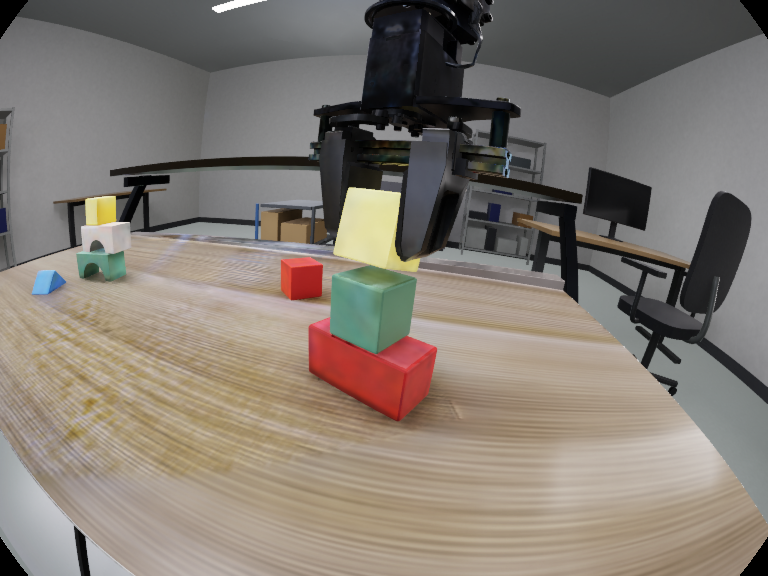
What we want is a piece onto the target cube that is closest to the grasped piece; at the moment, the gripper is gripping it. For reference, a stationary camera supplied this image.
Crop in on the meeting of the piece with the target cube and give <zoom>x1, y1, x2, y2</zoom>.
<zoom>280, 190, 450, 360</zoom>
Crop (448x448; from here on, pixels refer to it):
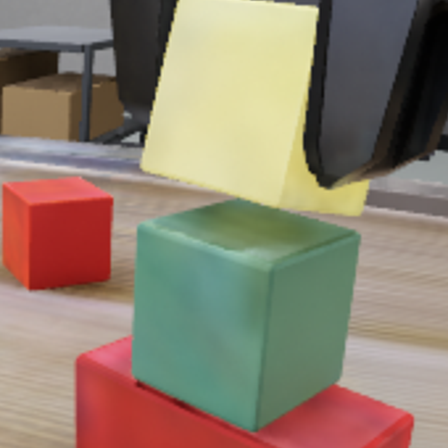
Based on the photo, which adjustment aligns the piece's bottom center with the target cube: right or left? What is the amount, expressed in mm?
0.3 mm right
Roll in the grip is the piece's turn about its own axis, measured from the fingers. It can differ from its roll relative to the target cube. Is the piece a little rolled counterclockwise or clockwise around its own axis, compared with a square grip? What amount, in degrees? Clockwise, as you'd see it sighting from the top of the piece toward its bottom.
0°
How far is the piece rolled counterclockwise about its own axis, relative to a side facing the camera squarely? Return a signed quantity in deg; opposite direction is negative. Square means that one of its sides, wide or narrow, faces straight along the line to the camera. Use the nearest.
-33
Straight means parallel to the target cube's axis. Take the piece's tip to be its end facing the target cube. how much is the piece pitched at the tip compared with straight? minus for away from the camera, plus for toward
+10°
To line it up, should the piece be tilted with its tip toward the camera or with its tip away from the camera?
Tilt it 10° with its tip away from the camera.
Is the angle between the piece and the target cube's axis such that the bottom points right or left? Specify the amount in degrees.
7° left
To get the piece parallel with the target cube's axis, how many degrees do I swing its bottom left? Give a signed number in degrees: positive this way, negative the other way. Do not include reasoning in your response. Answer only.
-7
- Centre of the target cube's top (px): [252, 225]
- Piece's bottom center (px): [253, 193]
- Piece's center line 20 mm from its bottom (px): [279, 80]
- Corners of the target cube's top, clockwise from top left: [133, 220], [237, 195], [365, 230], [271, 265]
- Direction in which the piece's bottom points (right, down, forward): [-0.22, 0.96, 0.14]
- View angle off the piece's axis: 86°
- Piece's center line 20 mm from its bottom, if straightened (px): [264, 78]
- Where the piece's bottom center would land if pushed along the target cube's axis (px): [250, 226]
